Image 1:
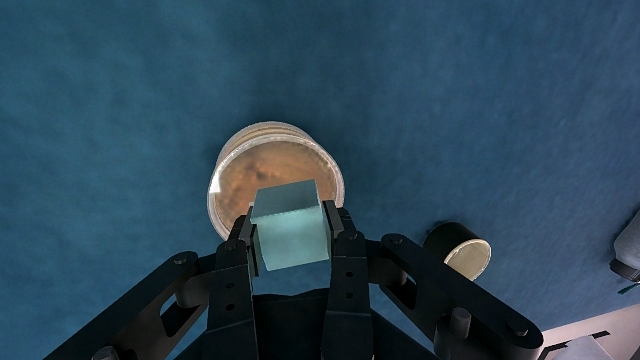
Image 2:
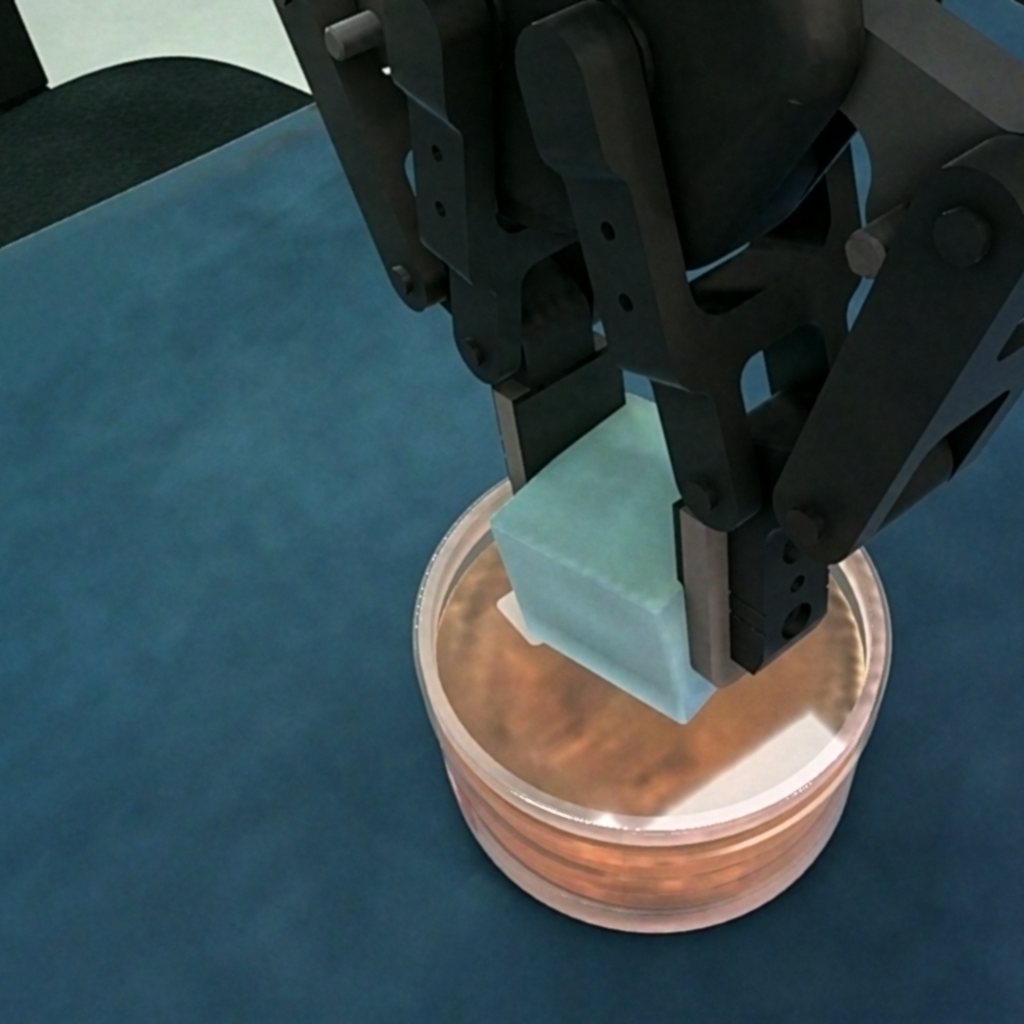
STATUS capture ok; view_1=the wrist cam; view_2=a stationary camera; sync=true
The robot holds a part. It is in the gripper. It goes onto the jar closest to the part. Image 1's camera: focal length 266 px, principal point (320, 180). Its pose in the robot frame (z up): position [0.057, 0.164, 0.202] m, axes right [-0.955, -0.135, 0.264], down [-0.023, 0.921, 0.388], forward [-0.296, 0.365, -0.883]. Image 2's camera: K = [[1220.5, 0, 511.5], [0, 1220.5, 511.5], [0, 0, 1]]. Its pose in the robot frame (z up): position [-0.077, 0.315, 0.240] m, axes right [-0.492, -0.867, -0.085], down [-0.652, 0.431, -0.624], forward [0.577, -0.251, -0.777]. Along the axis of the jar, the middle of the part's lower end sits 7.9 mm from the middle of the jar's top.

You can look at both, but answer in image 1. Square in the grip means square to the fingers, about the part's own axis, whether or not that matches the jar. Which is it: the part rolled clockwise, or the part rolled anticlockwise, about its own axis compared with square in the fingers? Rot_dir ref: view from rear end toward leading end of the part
Anticlockwise
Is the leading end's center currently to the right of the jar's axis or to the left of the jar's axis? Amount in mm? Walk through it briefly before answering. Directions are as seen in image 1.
Leading end at (292, 208), jar at (280, 202)
Gap along the axis ≈ 7.9 mm
Pushed straight on, it lands at (289, 202)
Its miss has a component of 8.9 px to the right
Scale that way ≈ 1.56 px/mm
Offset = 8.9 / 1.56 = 5.7 mm
Answer: 5.7 mm right
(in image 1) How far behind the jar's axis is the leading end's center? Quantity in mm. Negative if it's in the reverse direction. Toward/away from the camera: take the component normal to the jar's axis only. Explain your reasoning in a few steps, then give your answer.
Image 1: leading end at (292, 208), jar at (280, 202)
Image 2: leading end at (666, 609), jar at (646, 610)
Let g be the gap along the axis, d the offset away from image 1's camera, and s the offset to the right in image 1
s ≈ 5.7 mm
In image 1 it looks 5.4 mm out along the axis: 0.48 g + 0.88 d - 0.03 s = 5.4
In image 2 it looks 0.3 mm out along the axis: 0.56 g - 0.67 d - 0.49 s = 0.3
Solving: g = 7.9 mm, d = 2.0 mm
Answer: 2.0
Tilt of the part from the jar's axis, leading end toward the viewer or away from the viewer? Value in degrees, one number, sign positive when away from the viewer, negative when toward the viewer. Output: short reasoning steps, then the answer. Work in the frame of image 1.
If it were straight, the part would be seen about 31° from end-on
It's seen about 33° from end-on
Its rear end leans 33 - 31 = 2° away from the viewer, so its leading end points toward the viewer
Answer: -2
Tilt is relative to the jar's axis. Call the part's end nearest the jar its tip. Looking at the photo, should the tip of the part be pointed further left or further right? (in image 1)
It should be pointed further left.
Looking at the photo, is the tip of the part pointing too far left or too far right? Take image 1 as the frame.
It's pointing too far right.
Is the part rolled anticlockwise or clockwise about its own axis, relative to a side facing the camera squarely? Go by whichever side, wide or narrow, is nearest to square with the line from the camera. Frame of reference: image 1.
Anticlockwise
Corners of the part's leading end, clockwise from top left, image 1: (255, 189), (315, 177), (324, 225), (271, 236)
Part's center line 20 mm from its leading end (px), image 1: (292, 227)
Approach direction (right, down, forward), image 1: [-0.26, -0.39, 0.88]
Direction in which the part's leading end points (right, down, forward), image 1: [-0.10, -0.45, 0.89]
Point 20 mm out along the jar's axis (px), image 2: (647, 546)
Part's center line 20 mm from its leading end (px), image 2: (649, 534)
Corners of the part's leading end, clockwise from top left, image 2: (650, 507), (810, 583), (685, 729), (526, 634)
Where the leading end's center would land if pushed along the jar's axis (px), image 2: (665, 633)
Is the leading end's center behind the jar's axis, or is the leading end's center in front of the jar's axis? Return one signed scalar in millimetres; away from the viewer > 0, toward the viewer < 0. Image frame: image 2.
-4.9
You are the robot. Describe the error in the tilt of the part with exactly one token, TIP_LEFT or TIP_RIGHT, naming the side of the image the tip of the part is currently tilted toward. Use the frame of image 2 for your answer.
TIP_RIGHT
